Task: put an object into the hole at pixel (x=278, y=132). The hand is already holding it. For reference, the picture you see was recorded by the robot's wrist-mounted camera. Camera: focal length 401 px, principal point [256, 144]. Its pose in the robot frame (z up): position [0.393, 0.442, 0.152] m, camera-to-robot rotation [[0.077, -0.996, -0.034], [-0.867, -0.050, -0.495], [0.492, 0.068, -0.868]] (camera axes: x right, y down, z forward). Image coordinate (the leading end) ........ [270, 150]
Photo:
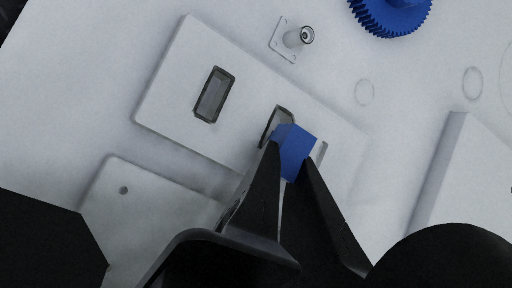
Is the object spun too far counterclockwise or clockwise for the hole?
Clockwise
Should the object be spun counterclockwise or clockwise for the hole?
Counterclockwise
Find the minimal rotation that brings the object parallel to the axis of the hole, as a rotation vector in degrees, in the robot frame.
[11, -1, 0]
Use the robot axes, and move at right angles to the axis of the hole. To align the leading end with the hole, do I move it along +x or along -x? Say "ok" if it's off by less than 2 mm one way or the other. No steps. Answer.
+x
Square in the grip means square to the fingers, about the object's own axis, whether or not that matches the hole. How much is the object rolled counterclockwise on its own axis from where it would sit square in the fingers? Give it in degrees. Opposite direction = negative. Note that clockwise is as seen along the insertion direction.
-8.4
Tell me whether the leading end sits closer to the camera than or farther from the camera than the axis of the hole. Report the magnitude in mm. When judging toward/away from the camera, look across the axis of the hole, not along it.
Closer, 5.6 mm
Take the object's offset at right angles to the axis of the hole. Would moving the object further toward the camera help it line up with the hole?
No
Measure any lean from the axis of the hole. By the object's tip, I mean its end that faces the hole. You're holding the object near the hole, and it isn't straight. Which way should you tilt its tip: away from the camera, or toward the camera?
toward
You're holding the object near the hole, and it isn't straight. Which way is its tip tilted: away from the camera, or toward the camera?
away
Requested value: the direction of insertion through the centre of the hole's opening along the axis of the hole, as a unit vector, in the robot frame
[0.00, 0.00, -1.00]
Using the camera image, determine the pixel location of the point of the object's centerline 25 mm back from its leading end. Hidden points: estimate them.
[292, 153]
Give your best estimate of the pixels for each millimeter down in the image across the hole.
2.1
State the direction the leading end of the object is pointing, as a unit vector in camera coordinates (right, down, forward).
[-0.32, -0.03, 0.95]
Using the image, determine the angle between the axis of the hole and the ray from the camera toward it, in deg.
32.8°
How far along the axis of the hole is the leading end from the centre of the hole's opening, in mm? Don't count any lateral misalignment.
3.6 mm
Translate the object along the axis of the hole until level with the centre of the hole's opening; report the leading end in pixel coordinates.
[266, 149]
